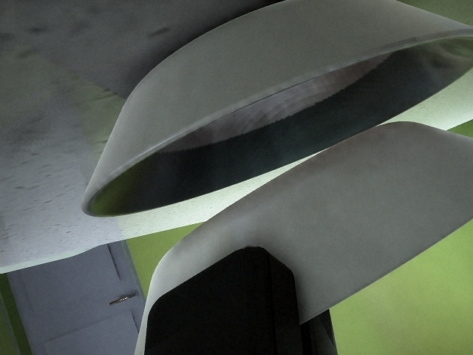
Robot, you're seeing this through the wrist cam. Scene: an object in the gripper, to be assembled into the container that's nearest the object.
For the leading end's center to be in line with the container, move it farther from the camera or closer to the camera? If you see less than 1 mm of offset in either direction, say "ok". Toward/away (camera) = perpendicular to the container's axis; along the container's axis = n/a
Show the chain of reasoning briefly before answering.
Leading end at (276, 189), container at (286, 139)
Gap along the axis ≈ 9.8 mm
Pushed straight in, it lands at (259, 146)
Its miss has a component of 3.8 px closer to the camera
Scale that way ≈ 0.74 px/mm
Offset = 3.8 / 0.74 = 5.1 mm
Final answer: Farther

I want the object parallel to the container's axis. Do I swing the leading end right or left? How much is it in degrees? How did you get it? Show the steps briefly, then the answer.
Leading end at (276, 189)
20 mm back along its center line: (326, 274)
If it were straight, that would be at (312, 280)
The difference has a component of 14.9 px right
At about 4.94 px/mm, that's 14.9 / 4.94 = 3.0 mm
Its rear end leans asin(3.0 / 20) = 9° that way, so its leading end points left
Final answer: Right, 9°
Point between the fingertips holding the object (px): (239, 295)
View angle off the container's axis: 81°
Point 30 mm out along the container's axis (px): (339, 269)
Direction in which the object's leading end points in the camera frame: [-0.50, -0.86, 0.13]
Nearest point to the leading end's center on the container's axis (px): (302, 181)
